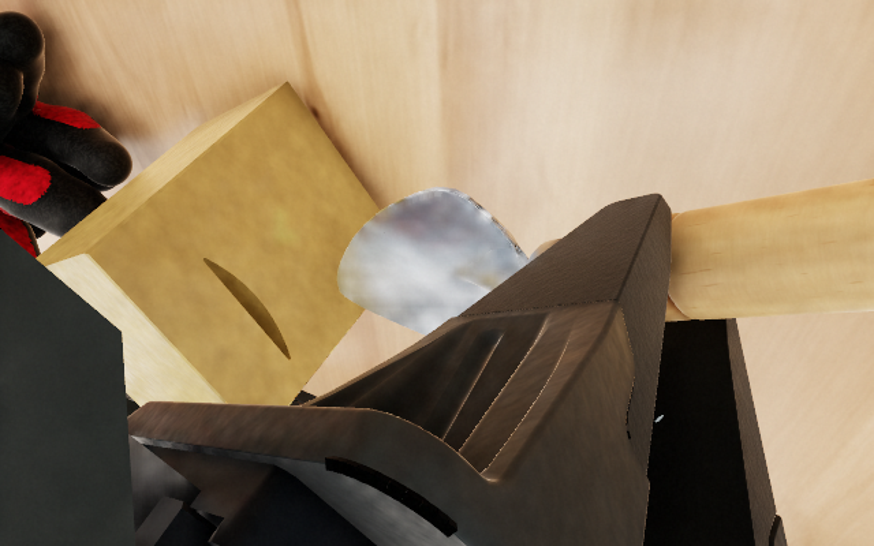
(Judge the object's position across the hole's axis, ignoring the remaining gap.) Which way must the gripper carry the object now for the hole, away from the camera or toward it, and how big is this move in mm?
Toward the camera, 7.2 mm.
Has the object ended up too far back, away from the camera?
Yes
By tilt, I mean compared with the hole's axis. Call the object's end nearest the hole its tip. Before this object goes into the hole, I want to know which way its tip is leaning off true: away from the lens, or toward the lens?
Away from the lens
